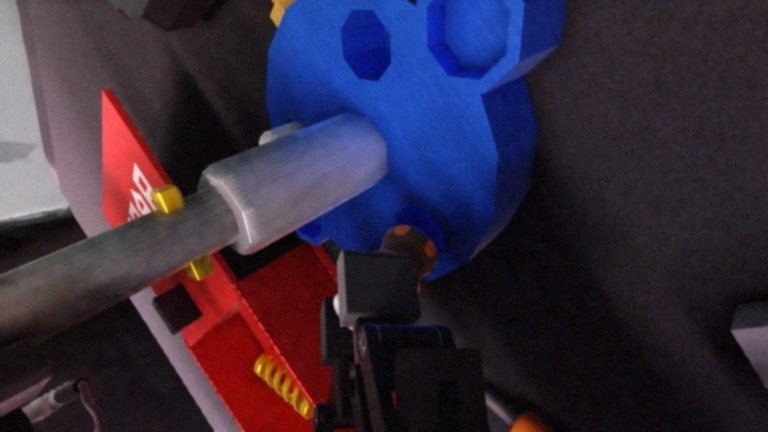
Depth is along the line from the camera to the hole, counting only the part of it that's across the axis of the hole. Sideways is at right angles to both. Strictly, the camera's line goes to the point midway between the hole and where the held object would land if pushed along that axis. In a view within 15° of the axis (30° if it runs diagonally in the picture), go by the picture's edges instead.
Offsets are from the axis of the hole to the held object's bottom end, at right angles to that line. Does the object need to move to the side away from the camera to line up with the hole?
Yes
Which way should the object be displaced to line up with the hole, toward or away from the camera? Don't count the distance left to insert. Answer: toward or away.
away
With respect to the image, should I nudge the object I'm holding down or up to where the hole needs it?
up
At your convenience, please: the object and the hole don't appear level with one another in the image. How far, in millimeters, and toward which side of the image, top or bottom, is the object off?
Toward the bottom, 3 mm
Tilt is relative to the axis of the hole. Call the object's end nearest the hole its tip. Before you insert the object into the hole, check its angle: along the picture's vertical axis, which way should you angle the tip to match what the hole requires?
Down
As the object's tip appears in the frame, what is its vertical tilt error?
Tip tilted up
